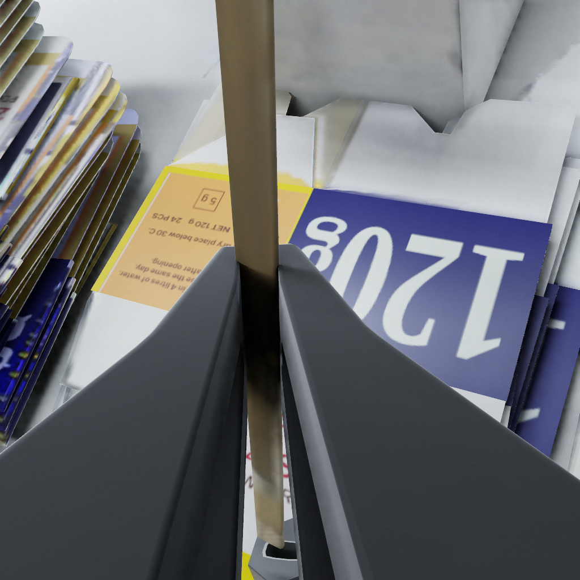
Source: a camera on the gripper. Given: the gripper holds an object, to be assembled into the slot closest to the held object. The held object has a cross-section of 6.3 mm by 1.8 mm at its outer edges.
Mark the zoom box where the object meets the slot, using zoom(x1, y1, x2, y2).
zoom(190, 420, 350, 580)
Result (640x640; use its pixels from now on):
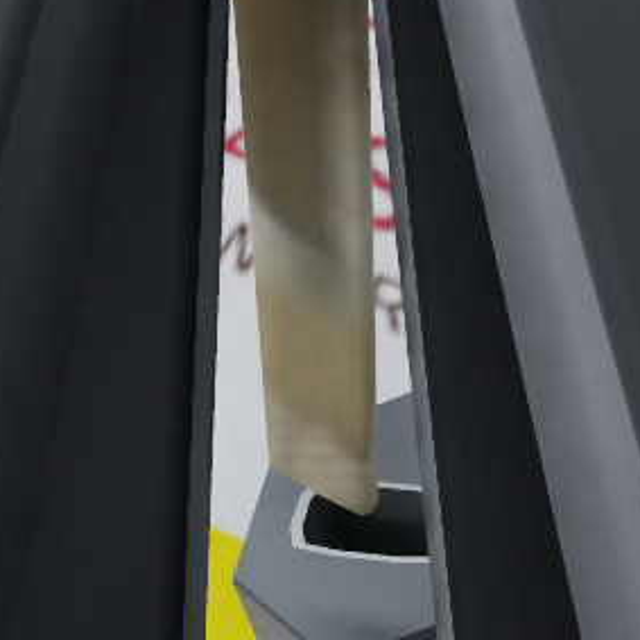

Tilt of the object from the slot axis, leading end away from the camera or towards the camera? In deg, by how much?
Away, 12°

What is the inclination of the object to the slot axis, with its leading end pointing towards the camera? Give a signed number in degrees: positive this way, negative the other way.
-12

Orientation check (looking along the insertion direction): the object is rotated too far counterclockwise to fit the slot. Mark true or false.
False

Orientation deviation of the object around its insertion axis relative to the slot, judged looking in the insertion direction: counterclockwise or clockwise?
clockwise

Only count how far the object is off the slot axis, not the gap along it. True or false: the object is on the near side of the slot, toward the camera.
True

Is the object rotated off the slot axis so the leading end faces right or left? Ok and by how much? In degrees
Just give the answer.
Left, 9°

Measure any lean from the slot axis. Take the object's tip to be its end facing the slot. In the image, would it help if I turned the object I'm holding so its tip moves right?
Yes

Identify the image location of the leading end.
(323, 477)

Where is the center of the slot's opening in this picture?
(376, 520)

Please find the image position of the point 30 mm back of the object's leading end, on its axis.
(306, 149)

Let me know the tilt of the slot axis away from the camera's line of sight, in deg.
37°

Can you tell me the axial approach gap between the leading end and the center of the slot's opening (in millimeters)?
12.7 mm

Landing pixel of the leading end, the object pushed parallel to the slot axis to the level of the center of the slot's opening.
(376, 618)

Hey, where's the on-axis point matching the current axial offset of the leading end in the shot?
(325, 379)

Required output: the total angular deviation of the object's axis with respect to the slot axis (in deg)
15°
